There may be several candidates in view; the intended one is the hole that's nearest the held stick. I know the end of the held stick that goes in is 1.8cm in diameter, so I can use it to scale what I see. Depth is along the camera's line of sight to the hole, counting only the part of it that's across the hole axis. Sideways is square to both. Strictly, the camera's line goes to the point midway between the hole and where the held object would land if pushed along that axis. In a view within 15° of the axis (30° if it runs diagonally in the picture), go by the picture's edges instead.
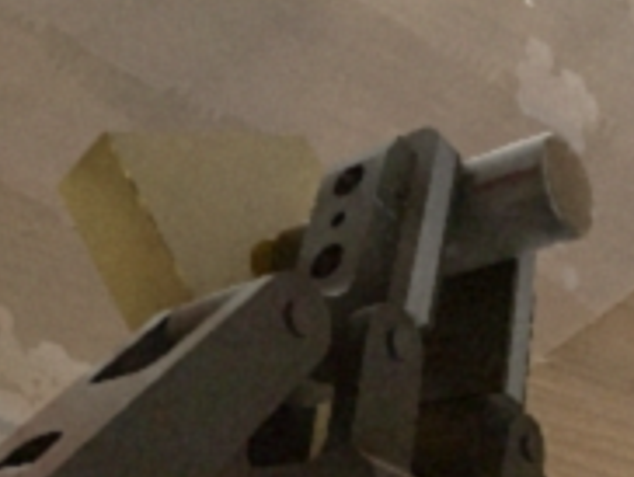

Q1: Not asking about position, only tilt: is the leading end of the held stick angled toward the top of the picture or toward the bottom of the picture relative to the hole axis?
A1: Up
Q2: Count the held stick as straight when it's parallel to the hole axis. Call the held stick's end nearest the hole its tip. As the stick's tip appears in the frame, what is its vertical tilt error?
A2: Tip tilted up
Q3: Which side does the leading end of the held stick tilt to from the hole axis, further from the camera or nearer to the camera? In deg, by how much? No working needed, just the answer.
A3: Further, 12 degrees
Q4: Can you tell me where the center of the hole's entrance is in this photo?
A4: (287, 280)
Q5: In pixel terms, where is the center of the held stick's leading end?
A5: (299, 270)
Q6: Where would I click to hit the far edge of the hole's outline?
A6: (307, 264)
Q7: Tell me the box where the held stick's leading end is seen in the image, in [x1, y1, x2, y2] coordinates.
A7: [267, 228, 330, 314]
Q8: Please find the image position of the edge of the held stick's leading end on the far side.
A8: (324, 254)
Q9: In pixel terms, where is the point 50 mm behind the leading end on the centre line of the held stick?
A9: (510, 202)
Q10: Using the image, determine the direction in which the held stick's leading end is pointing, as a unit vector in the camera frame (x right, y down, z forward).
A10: [-0.74, 0.21, 0.63]
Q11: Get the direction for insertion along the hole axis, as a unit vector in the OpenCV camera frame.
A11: [-0.69, 0.51, 0.50]
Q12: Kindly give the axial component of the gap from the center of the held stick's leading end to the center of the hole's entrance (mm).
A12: 4.0 mm
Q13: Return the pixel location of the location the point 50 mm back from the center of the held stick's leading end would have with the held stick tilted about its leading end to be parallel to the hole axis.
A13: (488, 122)
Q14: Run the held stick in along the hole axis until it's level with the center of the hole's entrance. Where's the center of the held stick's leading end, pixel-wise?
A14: (286, 281)
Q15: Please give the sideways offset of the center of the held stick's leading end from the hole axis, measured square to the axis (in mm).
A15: 0.3 mm
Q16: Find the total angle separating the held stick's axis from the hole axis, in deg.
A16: 19 degrees
